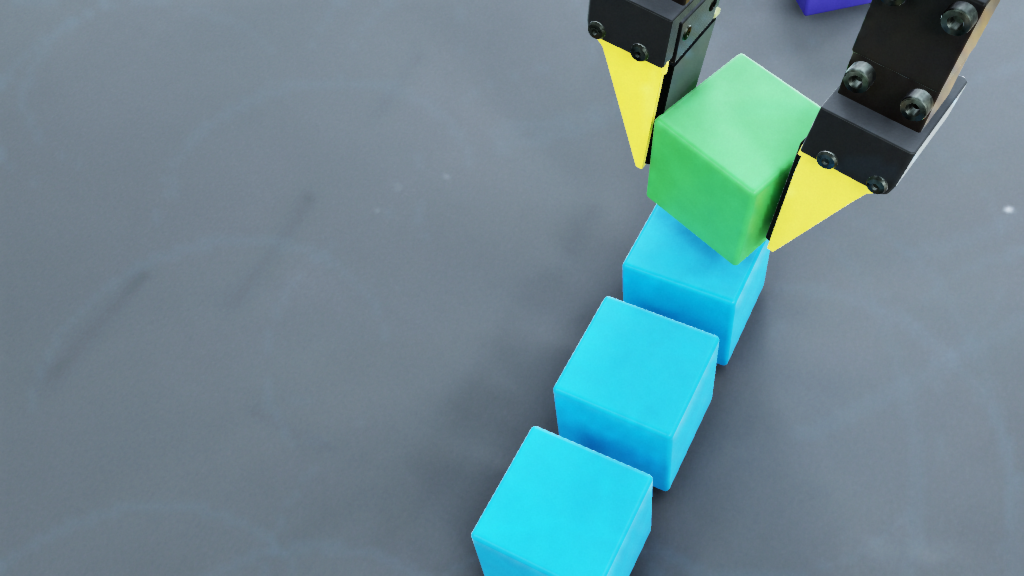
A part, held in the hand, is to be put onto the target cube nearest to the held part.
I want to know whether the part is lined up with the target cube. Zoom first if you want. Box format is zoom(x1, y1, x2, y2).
zoom(530, 0, 900, 370)
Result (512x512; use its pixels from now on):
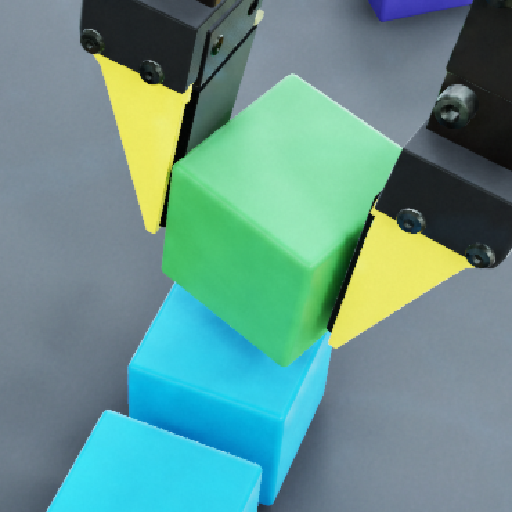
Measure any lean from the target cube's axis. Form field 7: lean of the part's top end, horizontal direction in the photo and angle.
Right, 4°
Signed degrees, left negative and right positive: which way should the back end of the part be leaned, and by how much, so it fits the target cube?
-4°
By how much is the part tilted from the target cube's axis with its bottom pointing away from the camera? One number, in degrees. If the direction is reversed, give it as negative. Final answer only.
4
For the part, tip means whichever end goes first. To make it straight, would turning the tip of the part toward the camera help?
Yes
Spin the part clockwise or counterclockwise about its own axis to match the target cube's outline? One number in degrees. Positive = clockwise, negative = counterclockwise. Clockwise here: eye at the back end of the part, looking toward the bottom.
-20
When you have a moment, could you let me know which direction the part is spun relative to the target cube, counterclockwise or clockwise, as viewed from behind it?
Clockwise
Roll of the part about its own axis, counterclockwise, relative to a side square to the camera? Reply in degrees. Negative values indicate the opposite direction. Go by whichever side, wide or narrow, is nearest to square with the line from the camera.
-31
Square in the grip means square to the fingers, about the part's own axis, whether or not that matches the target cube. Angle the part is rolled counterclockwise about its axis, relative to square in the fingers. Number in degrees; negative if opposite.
-12
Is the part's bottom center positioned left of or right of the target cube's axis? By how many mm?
right, 6.4 mm
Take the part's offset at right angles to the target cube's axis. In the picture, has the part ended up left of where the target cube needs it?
No
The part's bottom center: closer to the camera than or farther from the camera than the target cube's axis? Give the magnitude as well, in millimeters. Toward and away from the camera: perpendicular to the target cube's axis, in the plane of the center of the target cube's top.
farther, 8.0 mm
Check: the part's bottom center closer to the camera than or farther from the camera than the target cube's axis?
farther
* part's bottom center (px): [276, 273]
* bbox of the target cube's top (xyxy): [124, 251, 342, 422]
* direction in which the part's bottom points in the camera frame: [0.05, 0.52, 0.86]
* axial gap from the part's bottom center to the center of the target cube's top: 8.1 mm
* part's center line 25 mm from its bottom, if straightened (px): [287, 174]
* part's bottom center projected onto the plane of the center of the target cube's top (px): [272, 301]
